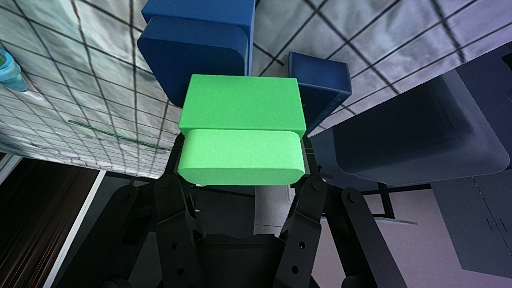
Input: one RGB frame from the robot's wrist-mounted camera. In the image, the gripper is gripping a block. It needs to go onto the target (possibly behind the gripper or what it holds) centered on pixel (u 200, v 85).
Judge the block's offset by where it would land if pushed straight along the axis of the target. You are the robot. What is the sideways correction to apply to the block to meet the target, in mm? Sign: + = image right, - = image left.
-34 mm
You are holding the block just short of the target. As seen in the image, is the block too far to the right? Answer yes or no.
Yes
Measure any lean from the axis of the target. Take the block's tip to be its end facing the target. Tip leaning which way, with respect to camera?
Away from the camera.
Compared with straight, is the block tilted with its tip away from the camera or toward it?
It's tilted with its tip away from the camera.
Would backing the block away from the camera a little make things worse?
Yes
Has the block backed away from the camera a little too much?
Yes
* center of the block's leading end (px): [245, 110]
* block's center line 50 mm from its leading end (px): [243, 174]
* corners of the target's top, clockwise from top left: [128, 34], [245, 48], [244, 115], [173, 107]
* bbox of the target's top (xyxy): [128, 34, 245, 115]
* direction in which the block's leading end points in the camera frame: [-0.01, -0.87, 0.49]
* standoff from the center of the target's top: 6 mm
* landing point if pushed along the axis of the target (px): [246, 104]
